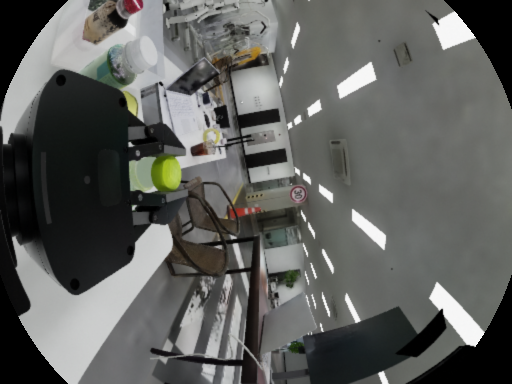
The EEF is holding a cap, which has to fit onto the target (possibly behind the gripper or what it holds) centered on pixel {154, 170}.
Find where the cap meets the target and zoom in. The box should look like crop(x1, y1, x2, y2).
crop(100, 140, 200, 240)
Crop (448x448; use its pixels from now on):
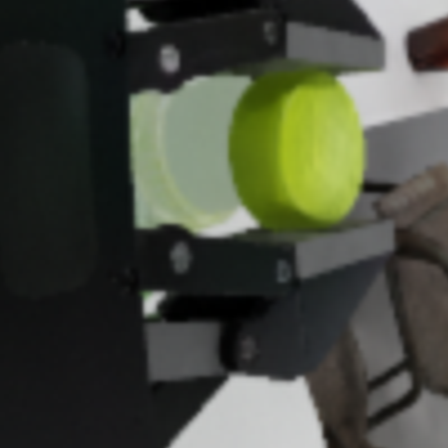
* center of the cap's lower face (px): [279, 152]
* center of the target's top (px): [244, 137]
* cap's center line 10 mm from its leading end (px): [319, 148]
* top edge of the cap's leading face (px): [269, 72]
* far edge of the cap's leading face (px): [322, 141]
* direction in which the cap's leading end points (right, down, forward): [-0.99, 0.02, 0.16]
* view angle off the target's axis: 57 degrees
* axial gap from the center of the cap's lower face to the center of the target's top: 4 mm
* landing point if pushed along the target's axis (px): [261, 156]
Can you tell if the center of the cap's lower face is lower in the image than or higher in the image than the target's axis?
lower
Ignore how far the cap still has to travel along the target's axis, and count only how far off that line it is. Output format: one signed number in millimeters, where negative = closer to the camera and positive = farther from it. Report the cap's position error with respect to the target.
5
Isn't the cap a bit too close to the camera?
No
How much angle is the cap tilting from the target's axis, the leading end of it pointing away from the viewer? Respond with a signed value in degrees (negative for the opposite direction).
7
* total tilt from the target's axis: 10 degrees
